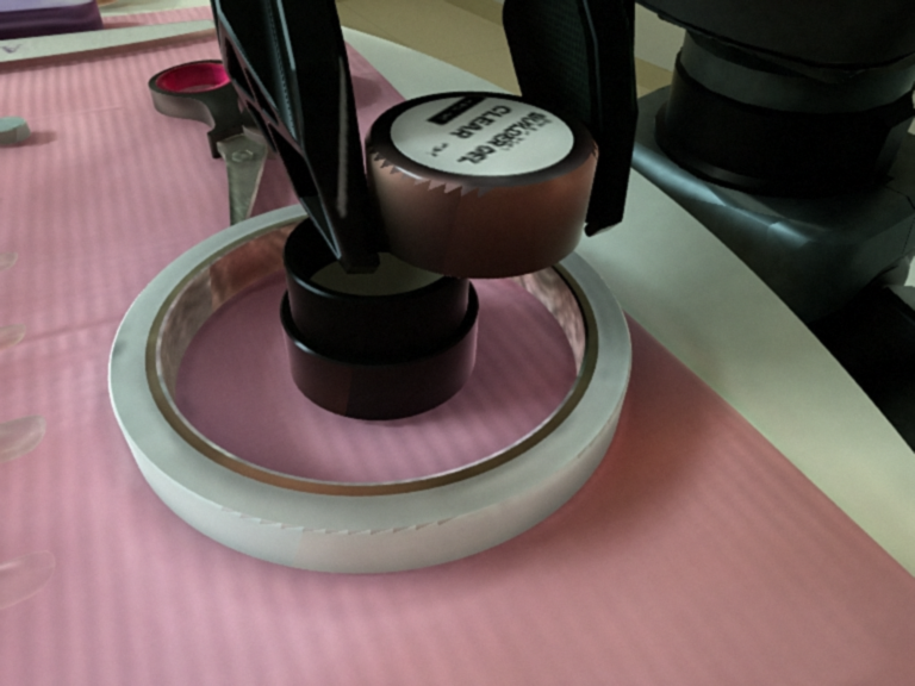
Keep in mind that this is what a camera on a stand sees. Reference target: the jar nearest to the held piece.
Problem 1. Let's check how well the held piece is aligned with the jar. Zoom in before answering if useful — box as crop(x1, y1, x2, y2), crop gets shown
crop(240, 0, 810, 570)
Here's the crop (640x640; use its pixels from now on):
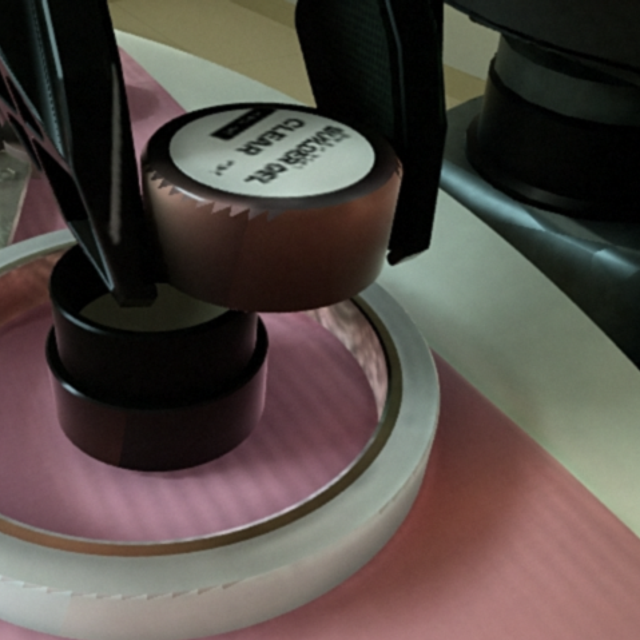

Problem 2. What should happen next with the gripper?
Shift the held piece 17.1 mm left and 1.2 mm to the near side. Then push it straight on.
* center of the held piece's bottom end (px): [264, 245]
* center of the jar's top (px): [154, 273]
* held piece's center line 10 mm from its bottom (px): [268, 185]
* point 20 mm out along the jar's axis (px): [146, 151]
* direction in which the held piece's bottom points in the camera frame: [-0.03, 0.75, 0.66]
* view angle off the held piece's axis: 59 deg

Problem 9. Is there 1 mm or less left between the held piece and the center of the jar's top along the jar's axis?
no
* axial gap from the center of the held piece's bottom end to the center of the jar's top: 4.4 mm
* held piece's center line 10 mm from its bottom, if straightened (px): [267, 185]
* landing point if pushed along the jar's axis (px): [263, 269]
